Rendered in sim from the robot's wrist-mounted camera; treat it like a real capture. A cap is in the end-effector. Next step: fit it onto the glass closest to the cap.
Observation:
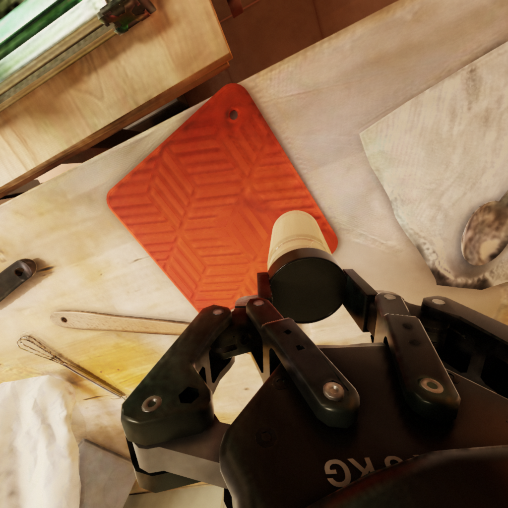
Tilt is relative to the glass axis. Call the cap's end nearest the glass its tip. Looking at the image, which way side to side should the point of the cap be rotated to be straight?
Right
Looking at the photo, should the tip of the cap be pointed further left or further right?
It should be pointed further right.
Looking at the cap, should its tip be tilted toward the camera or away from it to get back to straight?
away
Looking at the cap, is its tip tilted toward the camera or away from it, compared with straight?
toward
